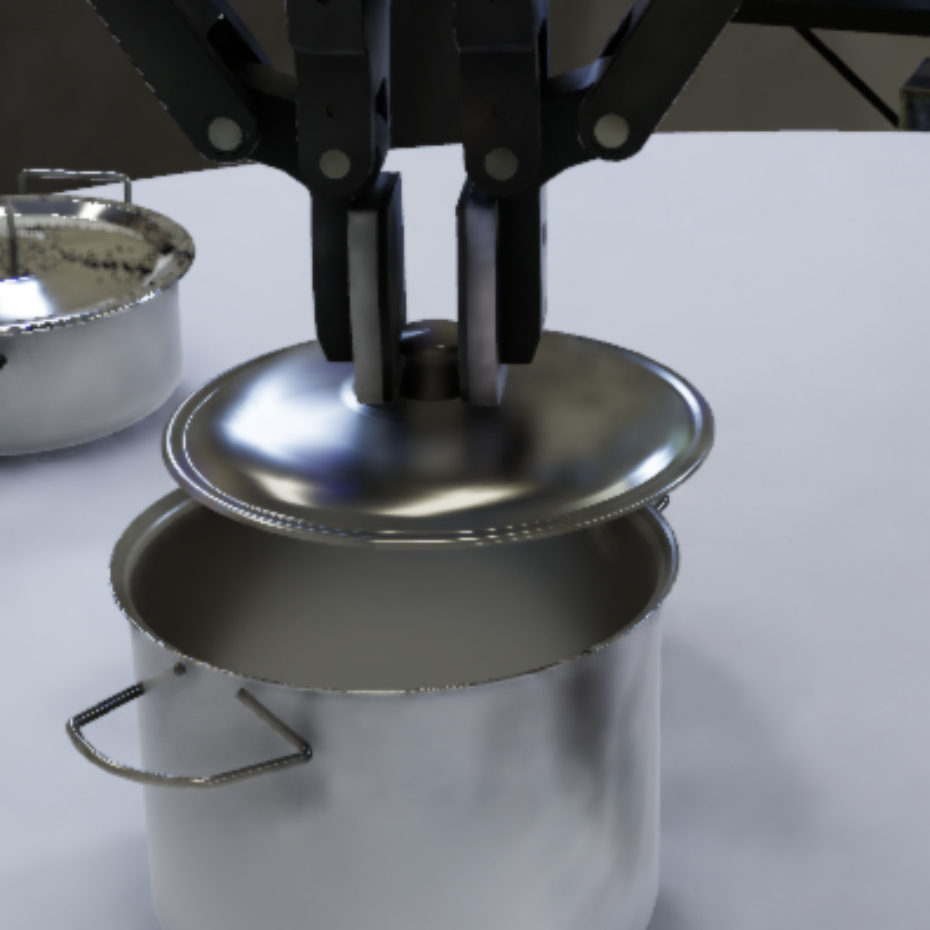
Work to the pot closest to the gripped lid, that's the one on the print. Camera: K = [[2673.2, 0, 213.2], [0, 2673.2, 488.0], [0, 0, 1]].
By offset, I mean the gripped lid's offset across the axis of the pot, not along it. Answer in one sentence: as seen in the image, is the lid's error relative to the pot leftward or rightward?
Its error is rightward.

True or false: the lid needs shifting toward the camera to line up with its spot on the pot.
True
